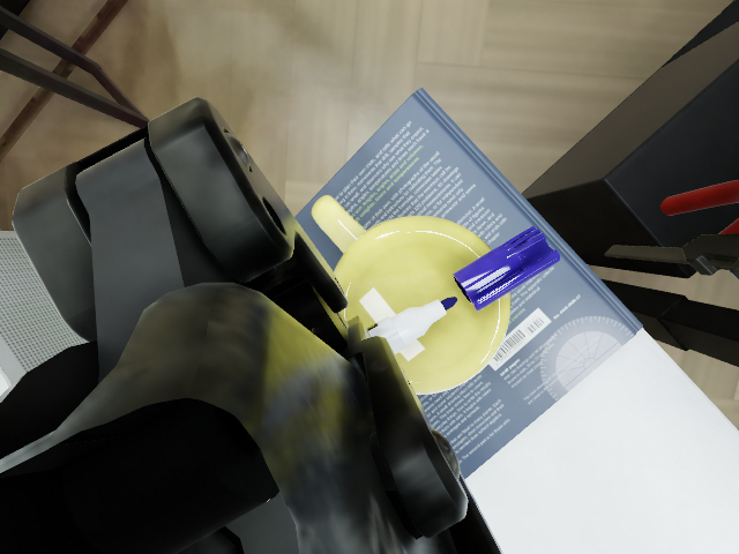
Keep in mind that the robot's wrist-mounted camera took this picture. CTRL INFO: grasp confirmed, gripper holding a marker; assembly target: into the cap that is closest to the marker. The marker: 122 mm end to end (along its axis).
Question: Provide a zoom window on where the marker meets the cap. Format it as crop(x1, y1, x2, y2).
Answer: crop(390, 230, 510, 350)
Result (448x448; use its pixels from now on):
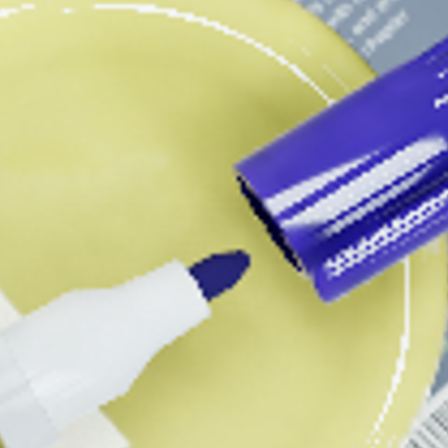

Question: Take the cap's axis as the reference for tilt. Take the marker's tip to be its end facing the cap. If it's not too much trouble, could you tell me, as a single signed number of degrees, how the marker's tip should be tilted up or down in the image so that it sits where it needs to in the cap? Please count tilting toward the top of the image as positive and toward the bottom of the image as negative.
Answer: +2°

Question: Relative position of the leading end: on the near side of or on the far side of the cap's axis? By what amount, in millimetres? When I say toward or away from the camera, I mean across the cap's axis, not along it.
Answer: Unclear from this view: somewhere between 19.0 mm to the near side and 3.0 mm to the far side. I'd look again from closer, or from another side.

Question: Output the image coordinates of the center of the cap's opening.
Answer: (268, 223)

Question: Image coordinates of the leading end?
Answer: (250, 255)

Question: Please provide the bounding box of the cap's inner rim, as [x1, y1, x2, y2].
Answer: [236, 174, 301, 272]

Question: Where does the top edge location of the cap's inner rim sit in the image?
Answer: (235, 174)

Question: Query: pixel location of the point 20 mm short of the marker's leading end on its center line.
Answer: (94, 343)

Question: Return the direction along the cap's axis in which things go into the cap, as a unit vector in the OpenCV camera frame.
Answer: [0.84, -0.54, -0.13]

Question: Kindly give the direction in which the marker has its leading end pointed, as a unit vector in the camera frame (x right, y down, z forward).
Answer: [0.87, -0.49, 0.02]

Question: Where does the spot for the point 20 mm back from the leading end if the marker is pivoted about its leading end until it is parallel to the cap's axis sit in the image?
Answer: (97, 348)

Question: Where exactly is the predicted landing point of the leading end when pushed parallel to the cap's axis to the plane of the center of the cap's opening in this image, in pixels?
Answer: (281, 236)
